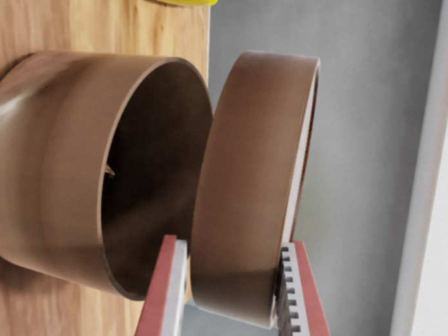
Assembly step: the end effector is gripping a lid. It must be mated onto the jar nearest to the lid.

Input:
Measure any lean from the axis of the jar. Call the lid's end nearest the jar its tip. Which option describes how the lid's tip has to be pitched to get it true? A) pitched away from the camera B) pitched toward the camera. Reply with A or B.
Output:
A
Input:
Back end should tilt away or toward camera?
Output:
toward
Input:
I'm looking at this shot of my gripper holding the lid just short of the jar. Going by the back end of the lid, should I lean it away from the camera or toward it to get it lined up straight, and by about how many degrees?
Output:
Toward the camera, 8°
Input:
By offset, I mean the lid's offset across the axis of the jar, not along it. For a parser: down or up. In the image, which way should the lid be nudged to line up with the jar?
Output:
down
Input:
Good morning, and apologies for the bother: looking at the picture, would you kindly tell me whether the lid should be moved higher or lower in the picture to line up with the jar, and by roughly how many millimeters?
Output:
Lower, by 3.9 mm
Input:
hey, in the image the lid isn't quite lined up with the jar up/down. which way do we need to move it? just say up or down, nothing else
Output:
down
